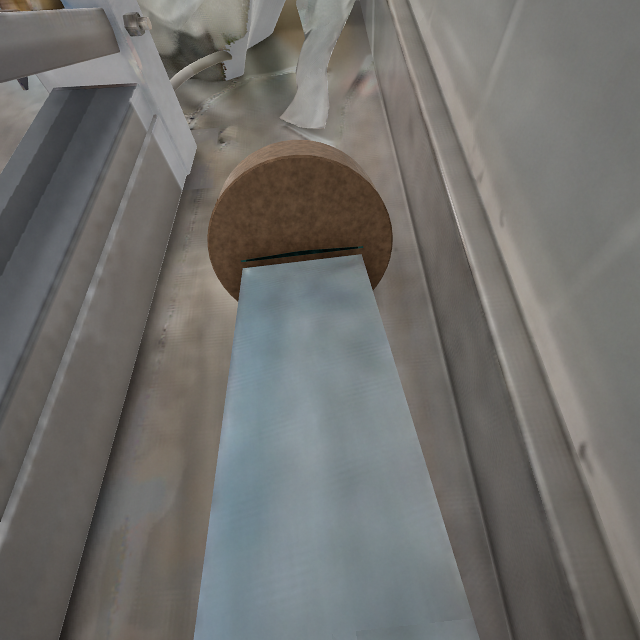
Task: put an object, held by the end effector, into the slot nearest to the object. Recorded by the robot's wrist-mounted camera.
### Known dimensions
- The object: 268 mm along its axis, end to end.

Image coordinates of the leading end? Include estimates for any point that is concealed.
(302, 261)
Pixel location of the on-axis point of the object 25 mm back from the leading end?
(305, 300)
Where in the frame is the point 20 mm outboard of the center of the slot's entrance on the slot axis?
(303, 277)
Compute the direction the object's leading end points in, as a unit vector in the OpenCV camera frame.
[-0.08, -0.68, 0.73]
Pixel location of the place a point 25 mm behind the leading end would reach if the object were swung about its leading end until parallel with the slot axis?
(304, 296)
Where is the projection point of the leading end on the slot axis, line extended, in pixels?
(302, 265)
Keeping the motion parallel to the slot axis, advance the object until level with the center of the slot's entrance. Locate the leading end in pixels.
(301, 249)
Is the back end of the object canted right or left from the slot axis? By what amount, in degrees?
0°
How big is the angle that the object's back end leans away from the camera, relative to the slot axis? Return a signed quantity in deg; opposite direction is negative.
+4
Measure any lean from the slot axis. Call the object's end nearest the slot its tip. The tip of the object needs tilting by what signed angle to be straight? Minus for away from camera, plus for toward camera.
-4°
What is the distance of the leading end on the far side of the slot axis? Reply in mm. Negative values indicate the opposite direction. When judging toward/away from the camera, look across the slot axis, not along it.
-1.9
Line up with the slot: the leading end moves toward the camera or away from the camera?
Away
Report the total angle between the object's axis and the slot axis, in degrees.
4°
